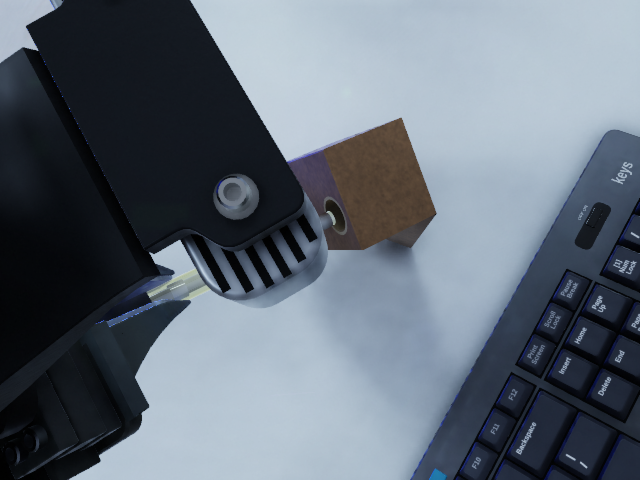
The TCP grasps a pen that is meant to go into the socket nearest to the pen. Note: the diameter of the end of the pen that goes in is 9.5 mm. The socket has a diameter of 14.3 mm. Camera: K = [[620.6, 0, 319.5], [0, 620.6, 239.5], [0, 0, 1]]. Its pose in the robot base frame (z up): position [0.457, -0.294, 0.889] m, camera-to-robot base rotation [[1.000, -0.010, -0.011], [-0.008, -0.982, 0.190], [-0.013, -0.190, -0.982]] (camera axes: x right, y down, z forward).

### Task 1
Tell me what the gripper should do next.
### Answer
It's lined up and straight, so guide it straight in.
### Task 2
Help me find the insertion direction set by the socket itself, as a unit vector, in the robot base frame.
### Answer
[0.83, 0.45, -0.31]
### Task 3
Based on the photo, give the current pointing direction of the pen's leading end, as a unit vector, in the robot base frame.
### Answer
[0.83, 0.46, -0.32]
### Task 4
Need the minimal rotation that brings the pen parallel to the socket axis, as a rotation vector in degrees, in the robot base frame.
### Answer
[0, 0, -1]
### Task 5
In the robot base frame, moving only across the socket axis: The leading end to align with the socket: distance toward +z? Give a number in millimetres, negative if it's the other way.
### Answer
-0.1
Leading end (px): [331, 217]
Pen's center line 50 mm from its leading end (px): [221, 270]
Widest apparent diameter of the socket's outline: 35 px
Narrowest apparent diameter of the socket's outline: 15 px
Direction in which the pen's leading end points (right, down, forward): [0.83, -0.40, 0.39]
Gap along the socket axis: 2.1 mm
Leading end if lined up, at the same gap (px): [331, 217]
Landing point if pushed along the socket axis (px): [335, 216]
